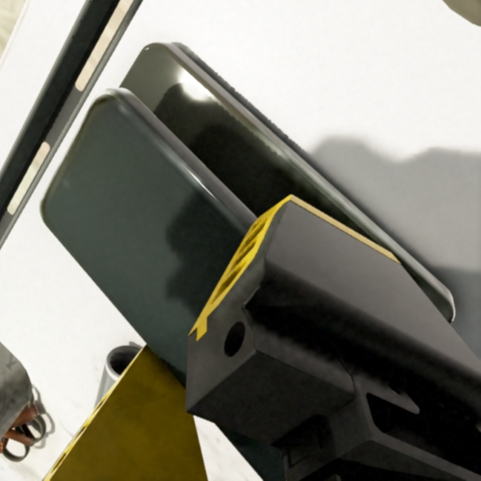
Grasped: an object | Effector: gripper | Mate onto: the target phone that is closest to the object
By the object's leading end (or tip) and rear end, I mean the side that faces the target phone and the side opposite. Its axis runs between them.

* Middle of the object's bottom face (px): (207, 284)
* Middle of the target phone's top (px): (236, 231)
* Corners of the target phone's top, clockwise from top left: (149, 31), (465, 315), (315, 412), (68, 169)
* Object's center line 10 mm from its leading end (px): (194, 296)
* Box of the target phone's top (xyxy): [68, 31, 465, 412]
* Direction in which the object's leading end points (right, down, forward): [0.49, -0.23, 0.84]
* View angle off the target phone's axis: 29°
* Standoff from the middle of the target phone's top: 32.3 mm
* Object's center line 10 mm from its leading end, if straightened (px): (196, 297)
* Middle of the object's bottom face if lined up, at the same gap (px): (207, 262)
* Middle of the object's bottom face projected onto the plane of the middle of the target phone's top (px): (236, 251)
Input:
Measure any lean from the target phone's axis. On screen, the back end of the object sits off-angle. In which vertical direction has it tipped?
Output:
Up
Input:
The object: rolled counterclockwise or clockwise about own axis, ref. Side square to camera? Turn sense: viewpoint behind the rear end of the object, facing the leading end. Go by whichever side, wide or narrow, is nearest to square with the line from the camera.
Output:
Counterclockwise
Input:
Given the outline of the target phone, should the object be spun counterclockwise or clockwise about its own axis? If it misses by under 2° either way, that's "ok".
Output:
ok
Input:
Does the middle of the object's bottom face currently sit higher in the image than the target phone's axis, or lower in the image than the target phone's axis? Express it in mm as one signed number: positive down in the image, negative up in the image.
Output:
9.3
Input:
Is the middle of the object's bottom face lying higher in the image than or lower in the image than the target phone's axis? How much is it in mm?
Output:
9.3 mm lower
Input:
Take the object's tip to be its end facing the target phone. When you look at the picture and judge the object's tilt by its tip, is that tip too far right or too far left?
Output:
The tip is too far right.
